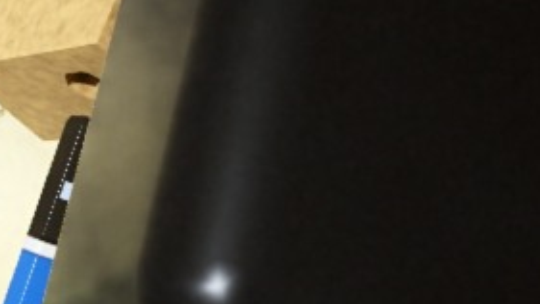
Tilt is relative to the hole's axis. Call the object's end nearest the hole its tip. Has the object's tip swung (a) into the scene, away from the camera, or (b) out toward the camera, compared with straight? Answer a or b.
b

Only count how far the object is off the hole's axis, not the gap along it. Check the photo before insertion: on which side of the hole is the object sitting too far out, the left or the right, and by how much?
The right, 3.0 mm

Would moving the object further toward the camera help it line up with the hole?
No

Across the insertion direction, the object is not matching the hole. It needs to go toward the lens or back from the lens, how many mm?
Back from the lens, 6.4 mm.

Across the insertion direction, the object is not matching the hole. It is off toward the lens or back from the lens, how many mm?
Toward the lens, 6.4 mm.
